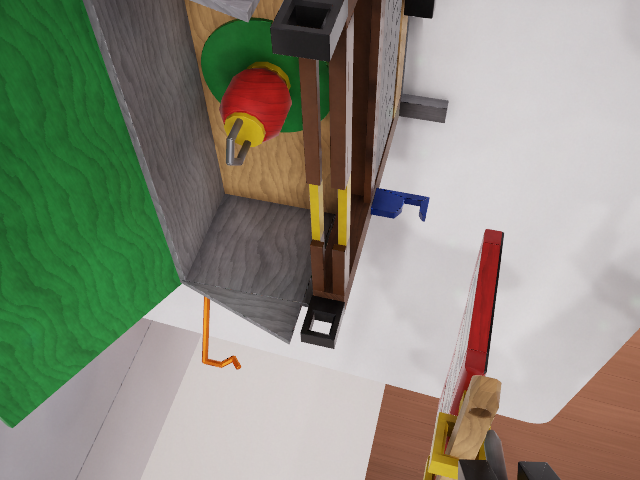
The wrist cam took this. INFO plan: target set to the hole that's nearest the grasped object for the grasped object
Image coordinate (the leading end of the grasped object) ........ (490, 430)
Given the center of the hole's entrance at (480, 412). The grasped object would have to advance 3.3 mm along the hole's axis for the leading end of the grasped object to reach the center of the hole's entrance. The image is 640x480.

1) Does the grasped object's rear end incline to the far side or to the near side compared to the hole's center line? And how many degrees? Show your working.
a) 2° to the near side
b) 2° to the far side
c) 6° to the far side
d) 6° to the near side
If it were straight, the grasped object would be seen about 67° from end-on
It's seen about 61° from end-on
Its rear end leans 67 - 61 = 6° to the near side, so its leading end points to the far side
Answer: d
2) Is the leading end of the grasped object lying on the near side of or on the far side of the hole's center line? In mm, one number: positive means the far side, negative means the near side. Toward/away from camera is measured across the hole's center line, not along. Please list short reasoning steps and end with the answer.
Leading end at (490, 430), hole at (480, 412)
Gap along the axis ≈ 3.3 mm
Pushed straight in, it lands at (491, 420)
Its miss has a component of 5.8 px to the far side
Scale that way ≈ 1.35 px/mm
Offset = 5.8 / 1.35 = 4.3 mm
Answer: 4.3
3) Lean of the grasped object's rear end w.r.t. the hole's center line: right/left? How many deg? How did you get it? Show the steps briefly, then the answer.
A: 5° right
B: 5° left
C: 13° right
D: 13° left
Leading end at (490, 430)
10 mm back along its center line: (495, 461)
If it were straight, that would be at (487, 462)
The difference has a component of 8.2 px right
At about 3.49 px/mm, that's 8.2 / 3.49 = 2.3 mm
Its rear end leans asin(2.3 / 10) = 13° that way, so its leading end points left
Answer: C
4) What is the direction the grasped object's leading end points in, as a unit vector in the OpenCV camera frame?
[0.04, -0.70, 0.71]
